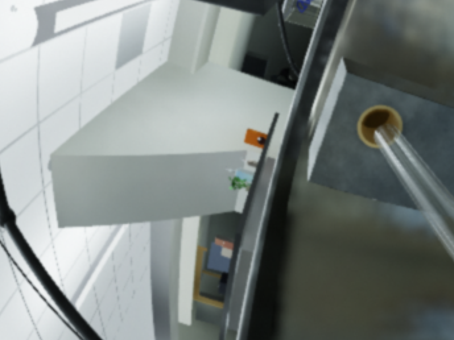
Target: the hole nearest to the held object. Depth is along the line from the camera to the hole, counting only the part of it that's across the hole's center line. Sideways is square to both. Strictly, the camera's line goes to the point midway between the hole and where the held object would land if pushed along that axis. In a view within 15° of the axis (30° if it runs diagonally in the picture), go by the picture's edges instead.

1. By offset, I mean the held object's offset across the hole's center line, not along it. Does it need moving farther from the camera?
No.
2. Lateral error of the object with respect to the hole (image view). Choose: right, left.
Right
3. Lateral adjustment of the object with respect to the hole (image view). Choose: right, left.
Left
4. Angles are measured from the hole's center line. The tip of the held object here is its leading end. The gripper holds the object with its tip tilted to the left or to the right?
The tip is tilted to the left.
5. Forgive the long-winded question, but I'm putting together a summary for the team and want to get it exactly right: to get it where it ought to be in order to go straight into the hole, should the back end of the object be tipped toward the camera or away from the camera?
Toward
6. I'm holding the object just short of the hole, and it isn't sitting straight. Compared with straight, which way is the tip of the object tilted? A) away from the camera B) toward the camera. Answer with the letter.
B
